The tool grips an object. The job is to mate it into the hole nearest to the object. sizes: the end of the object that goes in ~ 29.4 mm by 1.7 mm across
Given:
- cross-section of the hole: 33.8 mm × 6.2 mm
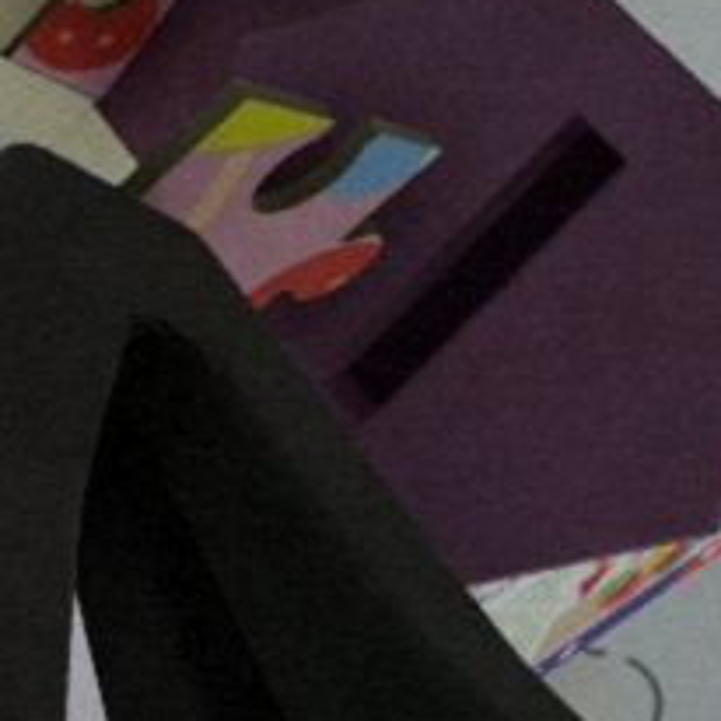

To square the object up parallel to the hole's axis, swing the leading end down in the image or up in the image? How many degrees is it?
up, 1.2°

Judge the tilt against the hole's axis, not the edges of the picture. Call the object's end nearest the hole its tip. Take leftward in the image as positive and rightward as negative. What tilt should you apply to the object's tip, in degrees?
13.3°

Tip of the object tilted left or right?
Right

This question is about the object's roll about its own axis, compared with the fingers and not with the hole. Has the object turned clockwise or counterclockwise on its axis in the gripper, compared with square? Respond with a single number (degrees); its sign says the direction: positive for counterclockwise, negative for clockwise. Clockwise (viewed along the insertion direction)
-0.8

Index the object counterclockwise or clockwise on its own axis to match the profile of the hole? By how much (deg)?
counterclockwise, 6.6°
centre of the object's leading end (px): (356, 260)
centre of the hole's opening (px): (464, 273)
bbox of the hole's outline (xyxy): [307, 111, 628, 433]
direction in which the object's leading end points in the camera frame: [0.45, 0.10, 0.89]
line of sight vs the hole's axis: 9.4°

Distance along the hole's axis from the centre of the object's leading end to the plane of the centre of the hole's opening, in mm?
Unclear when looking along the axis: probably 0 to 9 mm. A side view would help.
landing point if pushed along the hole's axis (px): (364, 261)
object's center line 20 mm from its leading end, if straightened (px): (292, 259)
